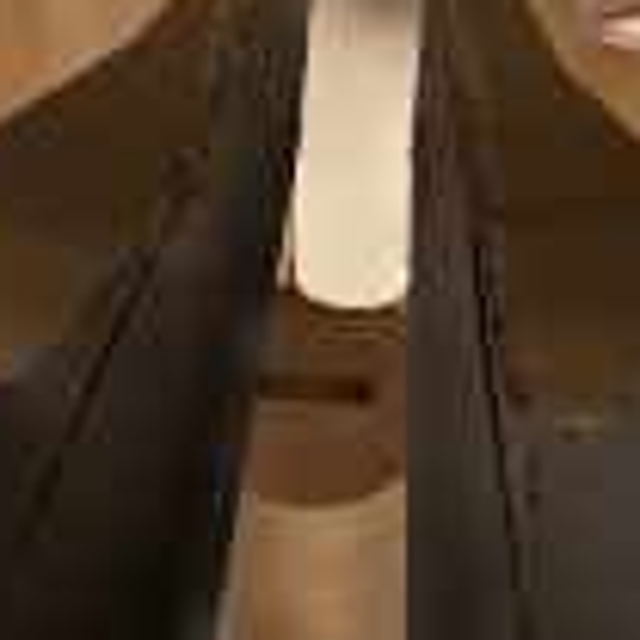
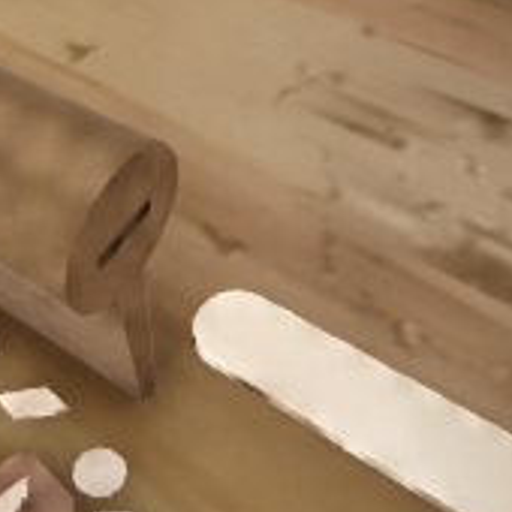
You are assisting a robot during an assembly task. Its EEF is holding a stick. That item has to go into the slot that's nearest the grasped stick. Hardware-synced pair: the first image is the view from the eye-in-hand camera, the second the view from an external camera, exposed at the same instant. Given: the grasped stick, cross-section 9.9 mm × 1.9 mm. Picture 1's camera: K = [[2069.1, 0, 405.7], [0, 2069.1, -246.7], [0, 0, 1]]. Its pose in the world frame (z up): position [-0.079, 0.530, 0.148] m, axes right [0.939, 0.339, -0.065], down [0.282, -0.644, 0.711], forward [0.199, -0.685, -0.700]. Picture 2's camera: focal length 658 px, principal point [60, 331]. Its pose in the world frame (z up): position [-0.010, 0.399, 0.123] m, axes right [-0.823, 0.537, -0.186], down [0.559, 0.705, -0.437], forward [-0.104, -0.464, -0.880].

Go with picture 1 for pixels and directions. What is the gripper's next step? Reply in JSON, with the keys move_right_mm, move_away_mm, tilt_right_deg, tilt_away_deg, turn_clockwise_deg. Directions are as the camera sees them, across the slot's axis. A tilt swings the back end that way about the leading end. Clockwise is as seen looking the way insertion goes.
{"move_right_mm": -2.9, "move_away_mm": -2.1, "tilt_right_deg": -1, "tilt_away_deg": 0, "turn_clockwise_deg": 0}
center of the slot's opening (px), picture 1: [315, 388]
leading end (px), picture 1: [349, 298]
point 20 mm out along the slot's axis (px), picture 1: [317, 276]
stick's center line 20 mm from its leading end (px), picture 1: [356, 173]
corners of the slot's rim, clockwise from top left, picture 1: [260, 371], [374, 380], [372, 406], [256, 397]
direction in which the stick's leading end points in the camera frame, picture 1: [-0.05, 0.70, 0.71]
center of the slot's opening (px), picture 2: [124, 234]
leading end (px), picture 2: [200, 310]
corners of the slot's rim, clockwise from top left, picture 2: [149, 197], [151, 210], [99, 271], [96, 259]
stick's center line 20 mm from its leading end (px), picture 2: [362, 405]
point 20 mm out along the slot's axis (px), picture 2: [270, 314]
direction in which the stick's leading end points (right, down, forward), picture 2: [-0.76, -0.51, 0.41]
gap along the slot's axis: 12.8 mm
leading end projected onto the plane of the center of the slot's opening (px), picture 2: [113, 260]
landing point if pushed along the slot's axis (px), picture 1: [347, 368]
